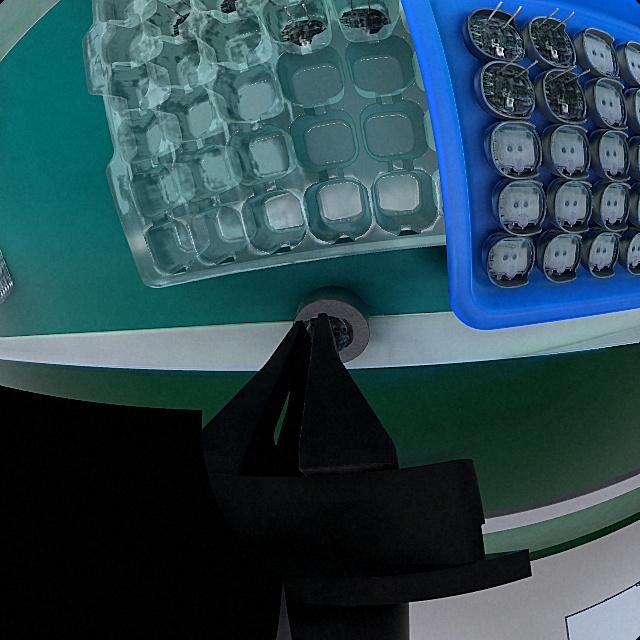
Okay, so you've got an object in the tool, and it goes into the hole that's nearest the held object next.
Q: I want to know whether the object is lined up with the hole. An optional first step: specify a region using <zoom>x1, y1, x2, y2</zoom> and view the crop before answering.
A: <zoom>270, 270, 400, 400</zoom>
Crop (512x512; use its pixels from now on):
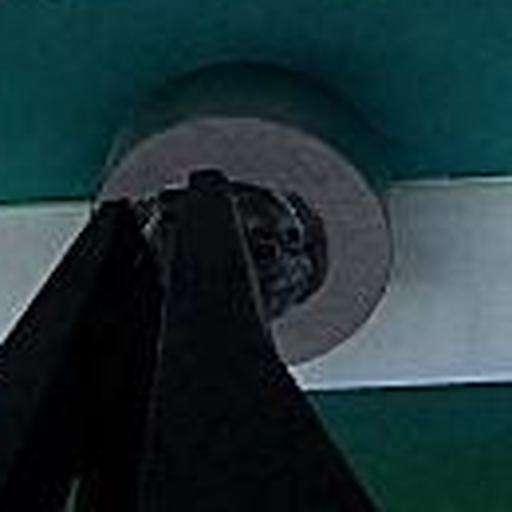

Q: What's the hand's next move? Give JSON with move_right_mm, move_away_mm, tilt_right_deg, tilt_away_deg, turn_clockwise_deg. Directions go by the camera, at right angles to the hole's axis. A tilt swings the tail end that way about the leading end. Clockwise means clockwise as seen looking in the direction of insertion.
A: {"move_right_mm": 3.8, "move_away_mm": 15.1, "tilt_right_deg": 0, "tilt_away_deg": 7, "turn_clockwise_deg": 0}

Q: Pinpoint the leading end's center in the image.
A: [208, 258]

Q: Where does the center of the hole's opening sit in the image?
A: [238, 253]

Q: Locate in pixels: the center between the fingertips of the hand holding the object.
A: [174, 223]

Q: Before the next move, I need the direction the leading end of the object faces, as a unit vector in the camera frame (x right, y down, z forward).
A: [0.10, -0.40, 0.91]

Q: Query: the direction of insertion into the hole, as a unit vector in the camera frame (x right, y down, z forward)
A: [0.12, -0.51, 0.85]

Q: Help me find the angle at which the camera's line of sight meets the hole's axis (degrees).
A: 34°

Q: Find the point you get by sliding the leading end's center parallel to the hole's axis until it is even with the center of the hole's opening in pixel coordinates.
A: [228, 161]
